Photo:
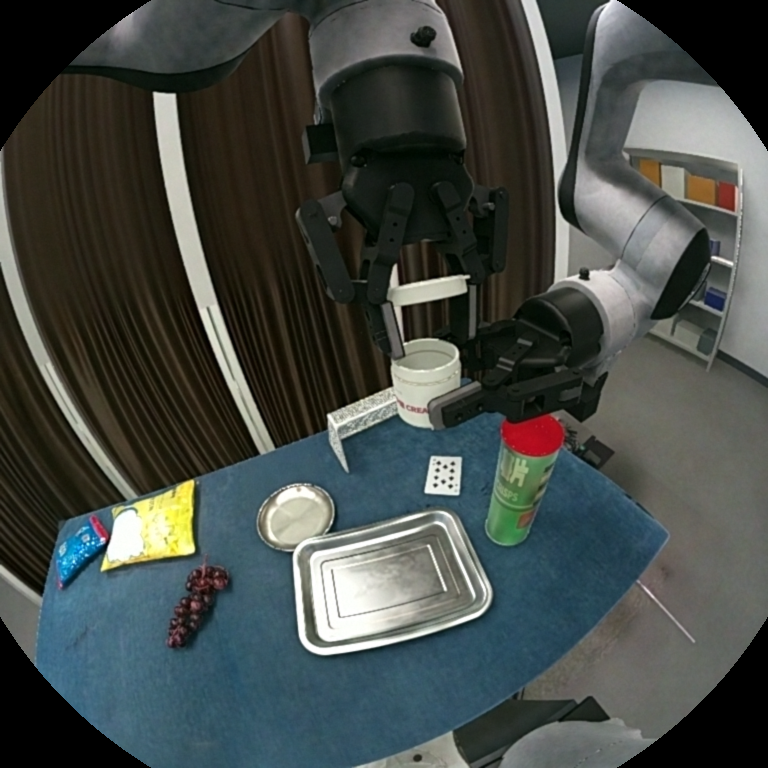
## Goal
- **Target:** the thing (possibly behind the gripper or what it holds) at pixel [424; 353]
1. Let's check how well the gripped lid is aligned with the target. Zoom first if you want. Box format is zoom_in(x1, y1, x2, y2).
zoom_in(360, 250, 520, 410)
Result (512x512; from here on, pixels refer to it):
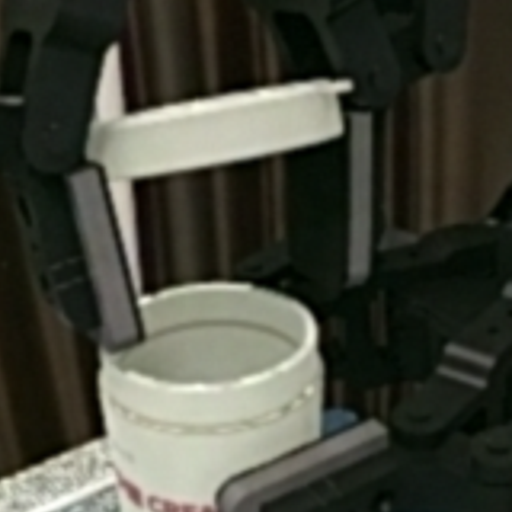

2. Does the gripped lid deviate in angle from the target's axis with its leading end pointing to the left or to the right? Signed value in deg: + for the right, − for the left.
5.9

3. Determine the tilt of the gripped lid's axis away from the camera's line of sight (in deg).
86.0°

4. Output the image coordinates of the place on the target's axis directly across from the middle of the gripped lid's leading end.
[191, 165]

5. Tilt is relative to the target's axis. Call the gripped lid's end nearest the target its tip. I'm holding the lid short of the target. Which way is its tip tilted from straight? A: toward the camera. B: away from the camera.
A

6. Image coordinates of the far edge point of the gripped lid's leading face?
[211, 146]

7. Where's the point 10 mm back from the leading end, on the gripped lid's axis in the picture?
[200, 105]

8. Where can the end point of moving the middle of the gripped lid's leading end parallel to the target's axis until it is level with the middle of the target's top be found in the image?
[224, 316]

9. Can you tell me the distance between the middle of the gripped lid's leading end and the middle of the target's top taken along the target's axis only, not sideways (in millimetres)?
36.2 mm

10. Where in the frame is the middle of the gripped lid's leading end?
[210, 154]

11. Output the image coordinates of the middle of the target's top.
[207, 330]

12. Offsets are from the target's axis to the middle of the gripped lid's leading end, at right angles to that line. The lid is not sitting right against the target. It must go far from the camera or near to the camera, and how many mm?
Near to the camera, by 5.7 mm.

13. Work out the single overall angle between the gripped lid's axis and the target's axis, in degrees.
15.1°

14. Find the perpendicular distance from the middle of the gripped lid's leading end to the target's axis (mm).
6.8 mm
